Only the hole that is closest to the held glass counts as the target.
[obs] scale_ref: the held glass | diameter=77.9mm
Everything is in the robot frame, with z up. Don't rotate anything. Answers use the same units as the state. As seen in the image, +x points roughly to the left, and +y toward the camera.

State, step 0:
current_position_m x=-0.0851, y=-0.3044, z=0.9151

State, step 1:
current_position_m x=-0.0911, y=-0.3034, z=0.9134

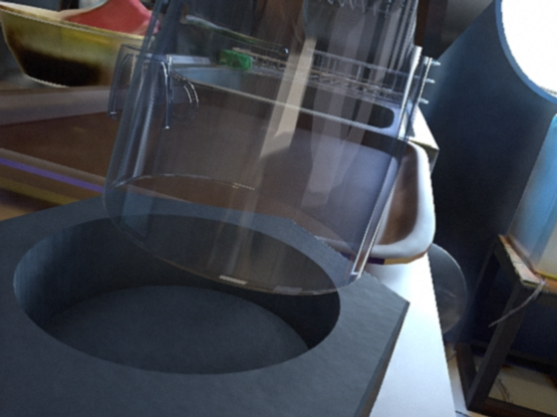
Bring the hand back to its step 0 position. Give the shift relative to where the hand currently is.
x=0.0060, y=-0.0010, z=0.0017
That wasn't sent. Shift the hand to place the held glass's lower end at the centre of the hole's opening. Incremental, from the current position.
x=0.0113, y=0.0185, z=-0.0079
